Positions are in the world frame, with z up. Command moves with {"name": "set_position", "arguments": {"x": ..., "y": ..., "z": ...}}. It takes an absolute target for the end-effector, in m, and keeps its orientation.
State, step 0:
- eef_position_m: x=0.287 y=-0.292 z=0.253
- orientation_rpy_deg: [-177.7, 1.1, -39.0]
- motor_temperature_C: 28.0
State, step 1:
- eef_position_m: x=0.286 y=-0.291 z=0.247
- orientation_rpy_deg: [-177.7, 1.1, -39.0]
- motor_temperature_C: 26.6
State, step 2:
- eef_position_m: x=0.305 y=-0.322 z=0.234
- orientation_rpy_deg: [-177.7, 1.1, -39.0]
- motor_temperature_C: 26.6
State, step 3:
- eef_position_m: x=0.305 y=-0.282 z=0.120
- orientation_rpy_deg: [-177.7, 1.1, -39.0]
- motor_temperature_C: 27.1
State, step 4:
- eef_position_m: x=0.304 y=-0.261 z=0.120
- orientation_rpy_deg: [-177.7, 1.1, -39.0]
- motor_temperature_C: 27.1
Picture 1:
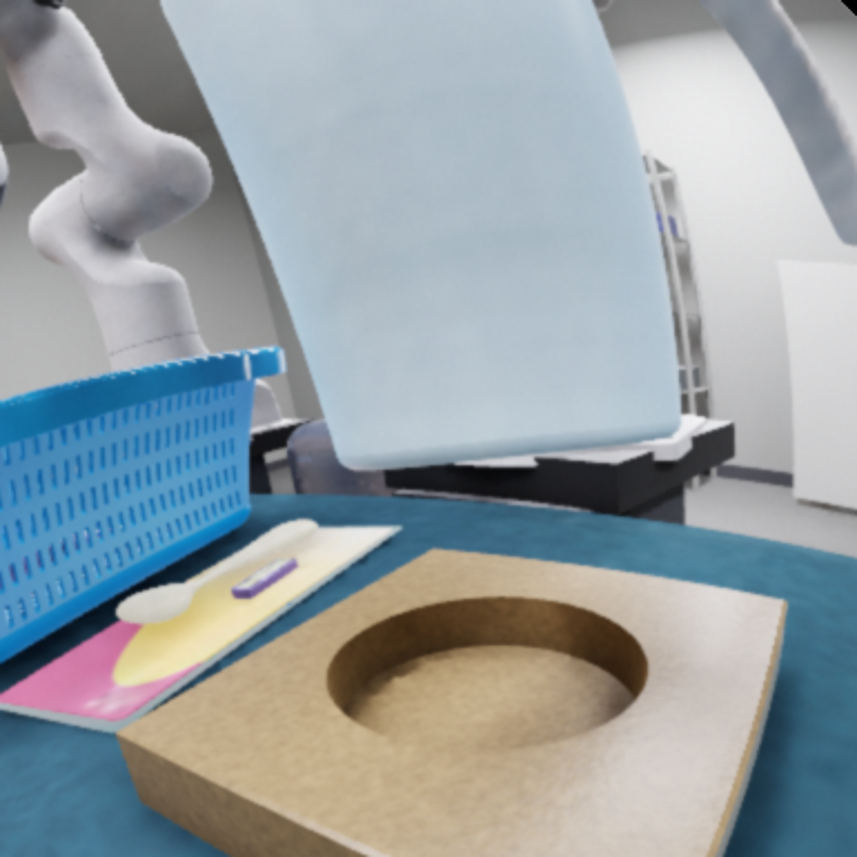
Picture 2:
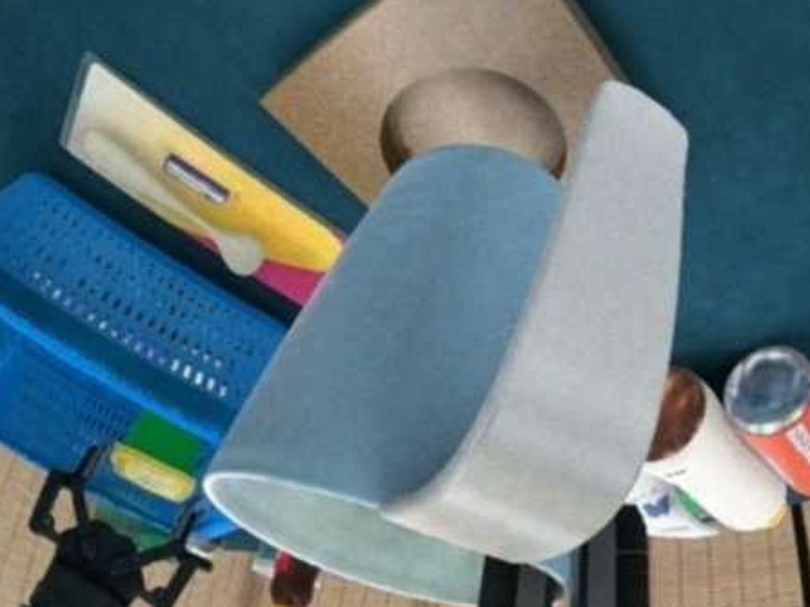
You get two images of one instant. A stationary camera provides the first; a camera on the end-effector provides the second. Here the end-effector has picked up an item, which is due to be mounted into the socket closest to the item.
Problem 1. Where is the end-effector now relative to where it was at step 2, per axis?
x=-0.001 y=0.061 z=-0.114

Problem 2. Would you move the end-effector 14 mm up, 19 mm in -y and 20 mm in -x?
{"name": "set_position", "arguments": {"x": 0.284, "y": -0.280, "z": 0.134}}

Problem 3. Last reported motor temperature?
27.1 C

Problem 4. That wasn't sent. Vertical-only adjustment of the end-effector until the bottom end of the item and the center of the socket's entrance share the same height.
{"name": "set_position", "arguments": {"x": 0.304, "y": -0.261, "z": 0.075}}
